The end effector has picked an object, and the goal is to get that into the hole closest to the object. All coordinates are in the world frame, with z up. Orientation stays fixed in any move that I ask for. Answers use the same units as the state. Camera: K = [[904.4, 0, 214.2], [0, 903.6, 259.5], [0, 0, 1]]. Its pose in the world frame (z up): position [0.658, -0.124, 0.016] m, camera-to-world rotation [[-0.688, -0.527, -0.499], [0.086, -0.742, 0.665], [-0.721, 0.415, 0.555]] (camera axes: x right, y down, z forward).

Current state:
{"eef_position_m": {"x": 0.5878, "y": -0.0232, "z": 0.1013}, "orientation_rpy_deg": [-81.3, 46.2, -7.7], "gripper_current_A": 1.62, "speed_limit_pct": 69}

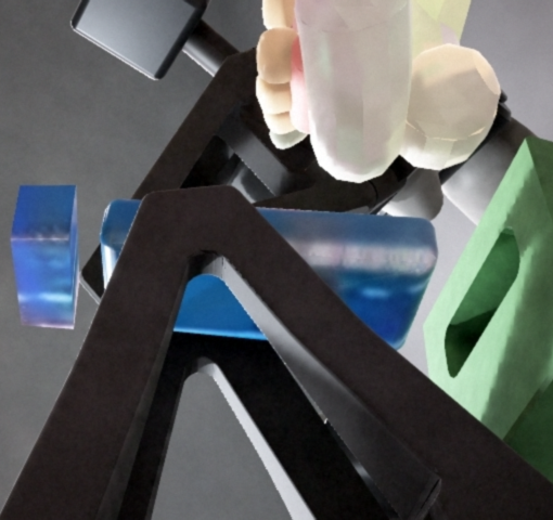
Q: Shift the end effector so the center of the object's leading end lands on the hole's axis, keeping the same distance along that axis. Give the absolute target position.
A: {"x": 0.5869, "y": -0.0222, "z": 0.1025}
